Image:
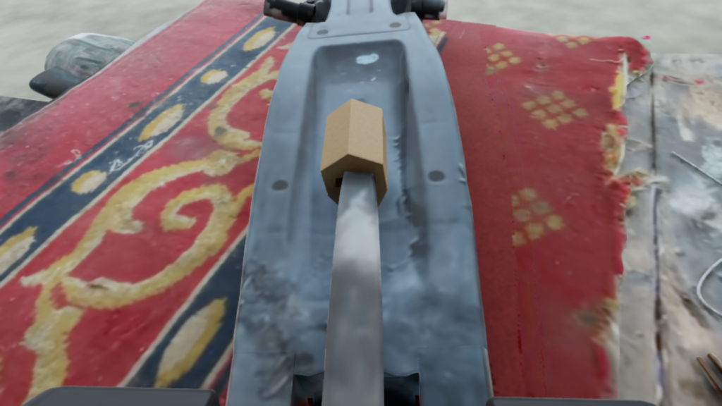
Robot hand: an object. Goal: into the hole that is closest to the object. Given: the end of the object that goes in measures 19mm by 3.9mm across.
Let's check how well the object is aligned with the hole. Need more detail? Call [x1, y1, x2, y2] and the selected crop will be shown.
[270, 110, 440, 280]
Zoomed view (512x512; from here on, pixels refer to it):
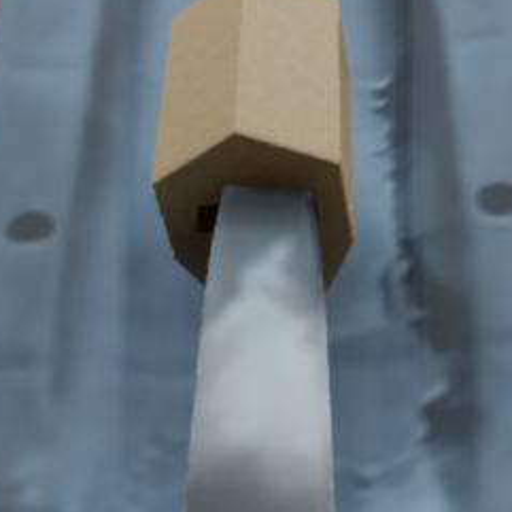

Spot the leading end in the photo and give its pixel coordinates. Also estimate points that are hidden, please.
[267, 192]

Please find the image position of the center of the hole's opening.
[254, 214]

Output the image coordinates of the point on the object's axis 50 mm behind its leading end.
[259, 453]

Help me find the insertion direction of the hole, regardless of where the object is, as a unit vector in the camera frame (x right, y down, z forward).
[0.02, -0.72, 0.69]

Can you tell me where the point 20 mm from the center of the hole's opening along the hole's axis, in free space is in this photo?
[250, 300]

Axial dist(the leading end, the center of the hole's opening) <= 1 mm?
Yes

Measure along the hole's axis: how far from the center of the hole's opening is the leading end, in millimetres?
0.6 mm

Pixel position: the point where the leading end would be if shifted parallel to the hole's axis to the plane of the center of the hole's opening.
[267, 190]

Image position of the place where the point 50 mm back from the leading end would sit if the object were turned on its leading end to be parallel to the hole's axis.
[258, 435]

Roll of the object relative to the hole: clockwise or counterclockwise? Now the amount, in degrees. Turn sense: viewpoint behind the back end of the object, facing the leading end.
Clockwise, 16°

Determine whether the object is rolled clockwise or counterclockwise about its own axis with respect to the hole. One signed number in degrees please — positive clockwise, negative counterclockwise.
16

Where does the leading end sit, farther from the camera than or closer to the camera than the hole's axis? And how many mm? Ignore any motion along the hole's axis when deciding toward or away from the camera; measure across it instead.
Closer, 5.6 mm

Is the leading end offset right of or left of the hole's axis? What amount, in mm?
Right, 2.1 mm

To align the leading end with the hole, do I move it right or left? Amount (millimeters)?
Left, 2.1 mm

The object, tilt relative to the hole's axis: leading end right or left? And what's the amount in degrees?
0°

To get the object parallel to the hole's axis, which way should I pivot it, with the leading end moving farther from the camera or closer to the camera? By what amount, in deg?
Farther, 5°
